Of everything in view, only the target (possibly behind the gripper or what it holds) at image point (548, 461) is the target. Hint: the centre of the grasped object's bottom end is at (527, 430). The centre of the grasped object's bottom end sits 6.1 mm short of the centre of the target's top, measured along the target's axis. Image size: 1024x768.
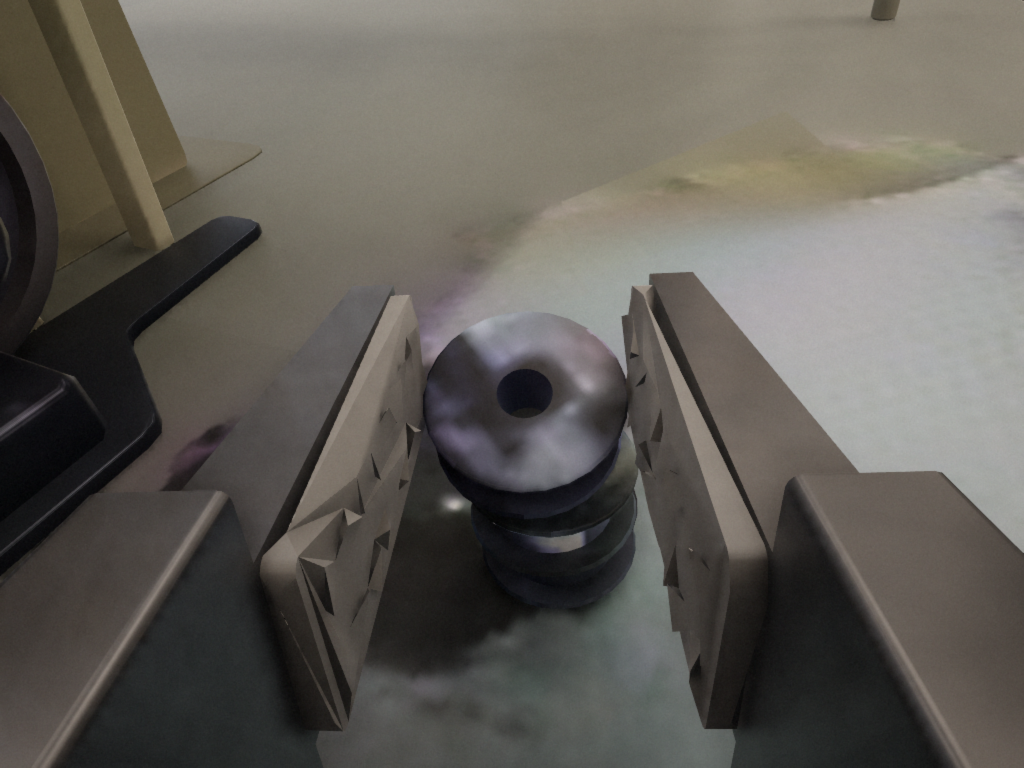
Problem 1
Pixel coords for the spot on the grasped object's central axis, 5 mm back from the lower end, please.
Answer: (526, 410)
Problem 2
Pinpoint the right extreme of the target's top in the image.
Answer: (637, 452)
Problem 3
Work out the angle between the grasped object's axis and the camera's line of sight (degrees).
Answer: 26.0°
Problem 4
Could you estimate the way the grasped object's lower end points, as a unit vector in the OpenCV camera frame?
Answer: [0.06, 0.50, 0.86]
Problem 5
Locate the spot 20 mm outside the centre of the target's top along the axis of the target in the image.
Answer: (537, 332)
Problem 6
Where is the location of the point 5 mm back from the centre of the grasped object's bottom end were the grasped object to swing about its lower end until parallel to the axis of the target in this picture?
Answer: (524, 399)
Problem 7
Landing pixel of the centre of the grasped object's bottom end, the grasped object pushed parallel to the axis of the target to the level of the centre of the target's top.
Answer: (531, 464)
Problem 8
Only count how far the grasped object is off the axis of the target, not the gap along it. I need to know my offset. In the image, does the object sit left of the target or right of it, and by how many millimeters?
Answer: Left of it, 2 mm
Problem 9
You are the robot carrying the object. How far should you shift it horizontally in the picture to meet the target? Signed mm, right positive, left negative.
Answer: +2 mm
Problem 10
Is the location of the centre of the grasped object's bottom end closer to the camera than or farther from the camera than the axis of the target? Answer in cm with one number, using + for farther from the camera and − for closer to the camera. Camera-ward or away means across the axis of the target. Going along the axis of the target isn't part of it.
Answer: 0.0
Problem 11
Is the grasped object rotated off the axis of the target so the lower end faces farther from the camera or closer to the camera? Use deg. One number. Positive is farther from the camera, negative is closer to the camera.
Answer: 18.9
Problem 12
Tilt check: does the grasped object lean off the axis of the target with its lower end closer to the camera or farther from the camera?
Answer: farther
